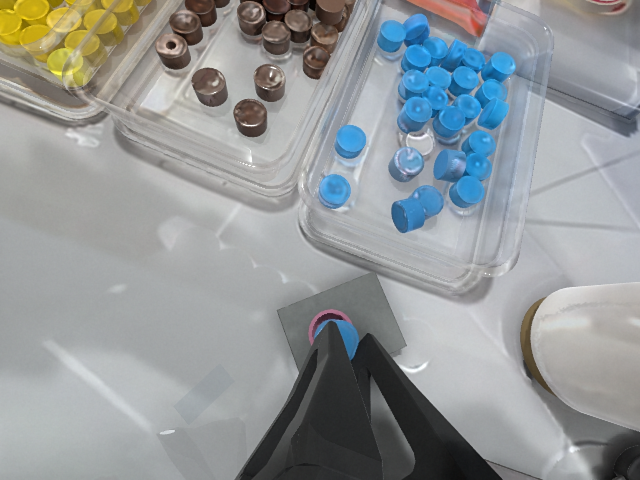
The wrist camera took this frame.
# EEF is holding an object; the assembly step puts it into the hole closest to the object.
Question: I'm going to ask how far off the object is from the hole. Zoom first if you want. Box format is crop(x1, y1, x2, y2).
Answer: crop(270, 290, 370, 390)
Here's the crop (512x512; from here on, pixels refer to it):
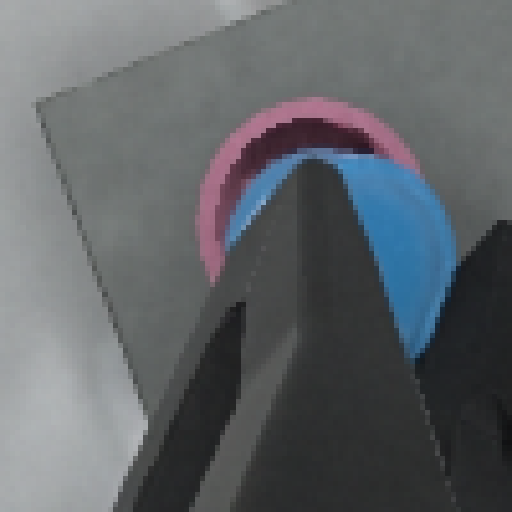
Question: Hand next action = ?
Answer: Swing the object's back end 16° left and 3° up in the image, pivoting on its leading end. Move the object 0.8 mm right and 2.5 mm up in the image. Then guide it straight in.
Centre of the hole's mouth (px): x=315, y=220
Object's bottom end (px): x=312, y=249
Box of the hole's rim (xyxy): [215, 117, 413, 327]
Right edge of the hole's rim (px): x=413, y=219
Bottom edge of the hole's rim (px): x=316, y=327
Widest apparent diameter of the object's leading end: 205 px
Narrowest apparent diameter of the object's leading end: 175 px
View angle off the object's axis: 27°
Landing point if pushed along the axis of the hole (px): x=307, y=246
